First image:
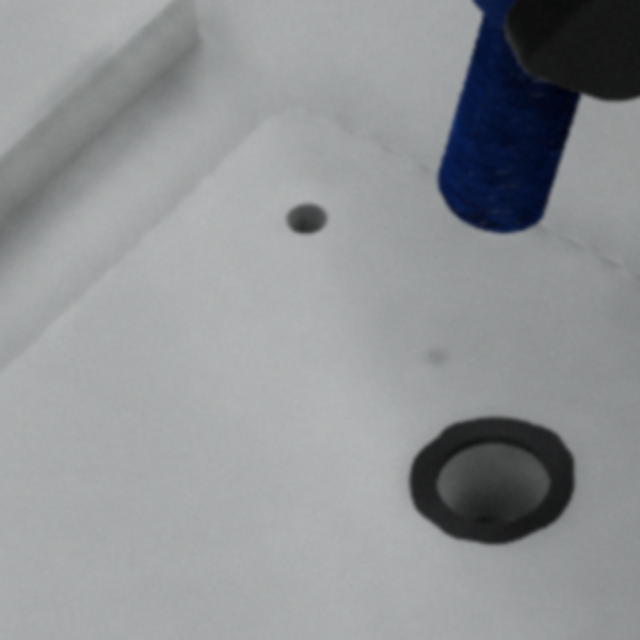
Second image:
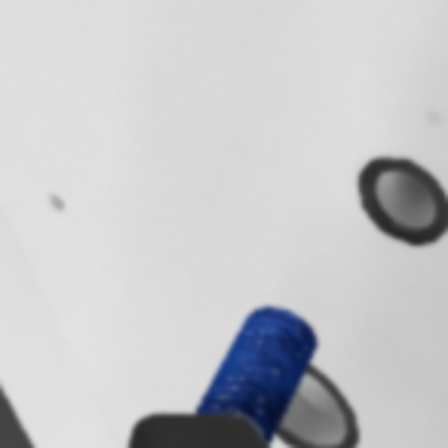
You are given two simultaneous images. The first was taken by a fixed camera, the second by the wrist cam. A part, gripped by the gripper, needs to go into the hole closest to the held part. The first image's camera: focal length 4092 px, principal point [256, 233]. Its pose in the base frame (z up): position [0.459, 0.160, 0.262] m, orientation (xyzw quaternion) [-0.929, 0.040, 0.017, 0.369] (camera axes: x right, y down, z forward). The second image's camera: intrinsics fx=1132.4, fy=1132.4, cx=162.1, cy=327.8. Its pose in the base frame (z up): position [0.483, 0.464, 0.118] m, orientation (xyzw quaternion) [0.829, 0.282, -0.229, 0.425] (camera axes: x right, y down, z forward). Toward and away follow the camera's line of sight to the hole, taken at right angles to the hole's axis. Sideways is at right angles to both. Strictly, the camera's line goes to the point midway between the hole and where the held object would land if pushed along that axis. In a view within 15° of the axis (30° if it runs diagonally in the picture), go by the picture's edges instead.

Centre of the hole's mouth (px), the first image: [493, 479]
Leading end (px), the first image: [491, 194]
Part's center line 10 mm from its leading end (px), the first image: [518, 94]
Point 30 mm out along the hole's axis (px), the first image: [485, 213]
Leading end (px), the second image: [282, 331]
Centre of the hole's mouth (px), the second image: [403, 201]
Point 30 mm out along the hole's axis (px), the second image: [264, 343]
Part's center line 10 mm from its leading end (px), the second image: [245, 399]
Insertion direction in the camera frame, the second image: [0.62, -0.58, 0.53]
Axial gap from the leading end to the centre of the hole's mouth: 29.2 mm
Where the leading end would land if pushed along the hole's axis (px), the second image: [417, 192]
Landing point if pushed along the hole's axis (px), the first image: [498, 452]
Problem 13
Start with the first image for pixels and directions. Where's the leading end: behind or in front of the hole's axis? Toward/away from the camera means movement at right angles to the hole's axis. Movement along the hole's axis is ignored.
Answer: Behind
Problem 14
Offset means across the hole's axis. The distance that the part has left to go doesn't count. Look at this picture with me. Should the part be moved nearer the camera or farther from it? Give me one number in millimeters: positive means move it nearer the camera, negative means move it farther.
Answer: +2.7 mm
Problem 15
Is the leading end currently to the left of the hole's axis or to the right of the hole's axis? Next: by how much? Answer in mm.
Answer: Right, 0.5 mm
